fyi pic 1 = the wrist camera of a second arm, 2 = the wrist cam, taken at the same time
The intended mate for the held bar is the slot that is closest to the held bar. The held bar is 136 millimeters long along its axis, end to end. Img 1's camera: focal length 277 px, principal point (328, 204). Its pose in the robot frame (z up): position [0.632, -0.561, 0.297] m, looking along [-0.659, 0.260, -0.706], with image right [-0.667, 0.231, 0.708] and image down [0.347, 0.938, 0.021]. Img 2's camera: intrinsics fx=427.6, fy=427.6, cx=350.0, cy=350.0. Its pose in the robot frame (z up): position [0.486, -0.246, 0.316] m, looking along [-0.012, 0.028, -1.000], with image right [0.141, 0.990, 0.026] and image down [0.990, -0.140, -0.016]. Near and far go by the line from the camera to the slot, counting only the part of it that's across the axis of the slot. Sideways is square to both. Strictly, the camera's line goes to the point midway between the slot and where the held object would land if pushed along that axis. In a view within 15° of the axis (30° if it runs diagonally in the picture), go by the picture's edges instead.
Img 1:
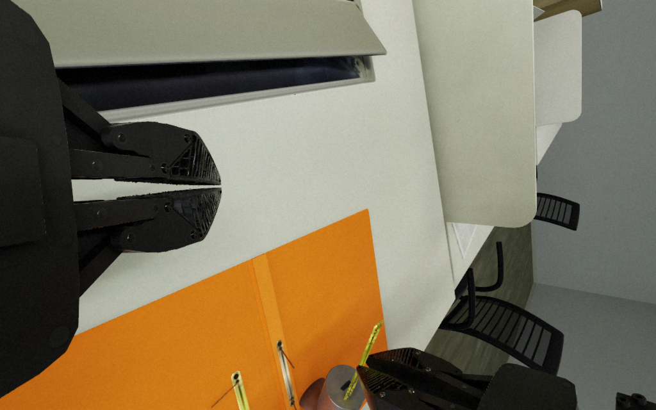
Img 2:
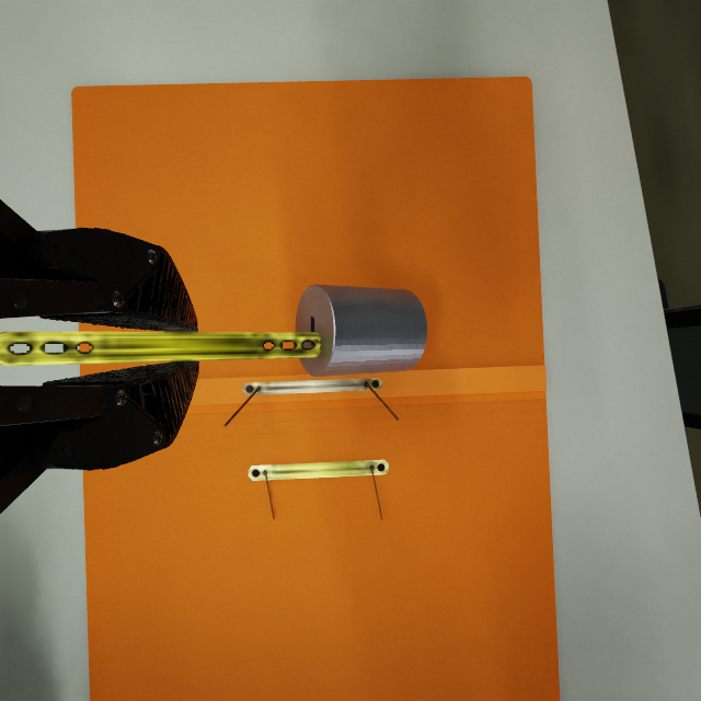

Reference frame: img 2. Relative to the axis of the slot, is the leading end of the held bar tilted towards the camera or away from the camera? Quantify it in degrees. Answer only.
towards, 1°
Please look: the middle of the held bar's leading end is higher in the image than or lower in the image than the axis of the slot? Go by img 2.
lower
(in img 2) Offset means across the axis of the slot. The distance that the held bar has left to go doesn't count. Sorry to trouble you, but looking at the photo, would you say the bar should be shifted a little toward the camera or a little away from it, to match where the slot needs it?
away
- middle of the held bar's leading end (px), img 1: (347, 397)
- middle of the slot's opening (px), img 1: (346, 385)
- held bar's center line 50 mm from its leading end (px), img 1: (357, 373)
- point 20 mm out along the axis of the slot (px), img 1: (349, 376)
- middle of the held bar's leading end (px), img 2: (320, 345)
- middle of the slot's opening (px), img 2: (312, 330)
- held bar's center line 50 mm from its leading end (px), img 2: (225, 346)
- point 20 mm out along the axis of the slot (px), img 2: (278, 331)
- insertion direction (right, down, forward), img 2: [0.87, -0.03, 0.50]
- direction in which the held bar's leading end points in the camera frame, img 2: [0.88, -0.02, 0.48]
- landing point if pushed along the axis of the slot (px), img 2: (321, 345)
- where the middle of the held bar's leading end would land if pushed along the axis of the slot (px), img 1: (347, 397)
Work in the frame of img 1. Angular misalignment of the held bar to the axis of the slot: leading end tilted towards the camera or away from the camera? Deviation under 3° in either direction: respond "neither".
neither
